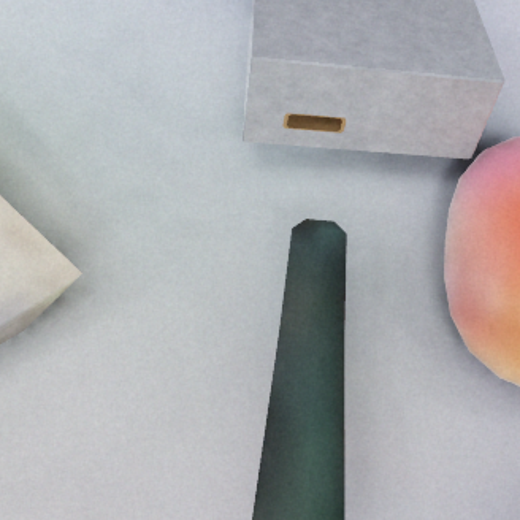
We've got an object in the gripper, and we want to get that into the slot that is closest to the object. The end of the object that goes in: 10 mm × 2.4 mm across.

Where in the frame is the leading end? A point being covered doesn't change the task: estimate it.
(319, 224)
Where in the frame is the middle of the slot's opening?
(314, 123)
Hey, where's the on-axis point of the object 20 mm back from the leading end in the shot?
(313, 307)
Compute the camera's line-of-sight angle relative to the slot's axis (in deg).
44
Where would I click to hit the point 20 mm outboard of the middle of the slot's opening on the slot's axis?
(318, 194)
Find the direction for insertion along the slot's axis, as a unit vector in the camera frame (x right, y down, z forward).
[-0.05, -0.66, 0.75]
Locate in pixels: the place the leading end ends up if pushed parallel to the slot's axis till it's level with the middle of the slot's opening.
(314, 122)
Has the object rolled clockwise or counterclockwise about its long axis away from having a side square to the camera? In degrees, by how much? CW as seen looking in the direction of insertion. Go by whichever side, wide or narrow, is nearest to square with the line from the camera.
2° clockwise
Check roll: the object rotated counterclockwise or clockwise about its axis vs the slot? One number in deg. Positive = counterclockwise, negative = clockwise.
4
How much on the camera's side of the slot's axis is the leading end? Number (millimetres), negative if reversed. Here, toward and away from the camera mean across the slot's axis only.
0.3
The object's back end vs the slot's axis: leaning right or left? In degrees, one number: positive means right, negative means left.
-5
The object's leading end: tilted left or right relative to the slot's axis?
Right
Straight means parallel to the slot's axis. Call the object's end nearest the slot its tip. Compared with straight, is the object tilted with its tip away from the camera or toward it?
It's tilted with its tip away from the camera.
